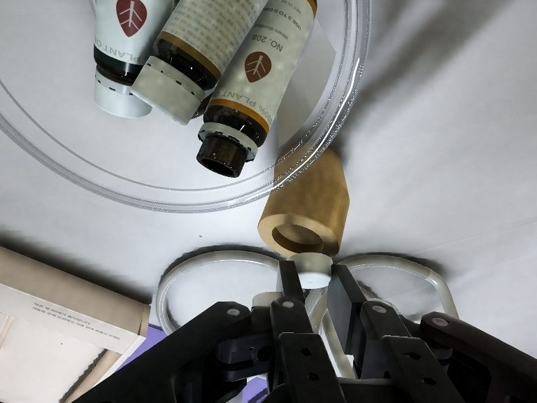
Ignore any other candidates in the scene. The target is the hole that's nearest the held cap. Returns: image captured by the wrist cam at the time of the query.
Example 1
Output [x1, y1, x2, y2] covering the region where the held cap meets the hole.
[220, 180, 390, 350]
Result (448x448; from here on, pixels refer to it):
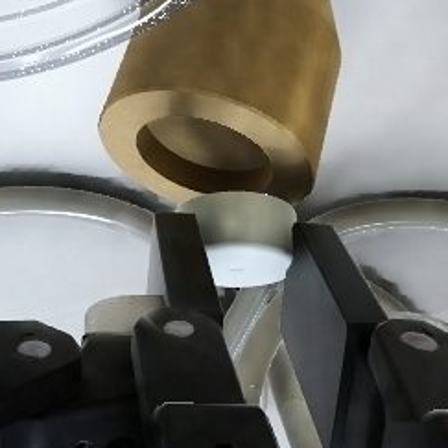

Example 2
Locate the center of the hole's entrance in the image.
[203, 158]

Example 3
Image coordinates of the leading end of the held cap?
[235, 215]

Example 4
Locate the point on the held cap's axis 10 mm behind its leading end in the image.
[236, 268]

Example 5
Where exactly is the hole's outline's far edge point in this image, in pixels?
[195, 191]

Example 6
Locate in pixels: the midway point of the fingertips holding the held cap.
[236, 271]

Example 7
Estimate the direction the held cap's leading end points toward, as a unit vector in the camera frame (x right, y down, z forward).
[0.03, -0.85, 0.52]

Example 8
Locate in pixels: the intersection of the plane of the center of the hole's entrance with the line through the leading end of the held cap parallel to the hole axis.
[244, 180]

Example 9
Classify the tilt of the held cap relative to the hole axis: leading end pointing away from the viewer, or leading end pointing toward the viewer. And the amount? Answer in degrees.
4° toward

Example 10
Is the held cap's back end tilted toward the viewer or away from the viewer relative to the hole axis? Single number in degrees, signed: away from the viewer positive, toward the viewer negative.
4

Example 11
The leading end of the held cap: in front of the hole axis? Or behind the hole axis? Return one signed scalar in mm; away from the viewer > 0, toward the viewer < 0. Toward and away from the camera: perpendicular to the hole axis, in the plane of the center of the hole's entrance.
3

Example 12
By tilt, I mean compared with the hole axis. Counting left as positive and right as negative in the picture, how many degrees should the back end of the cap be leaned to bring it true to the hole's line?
16°

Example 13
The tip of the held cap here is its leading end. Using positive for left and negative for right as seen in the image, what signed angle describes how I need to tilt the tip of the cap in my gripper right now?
-16°

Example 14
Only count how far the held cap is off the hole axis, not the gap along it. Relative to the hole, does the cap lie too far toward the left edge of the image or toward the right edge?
It lies too far toward the right edge.
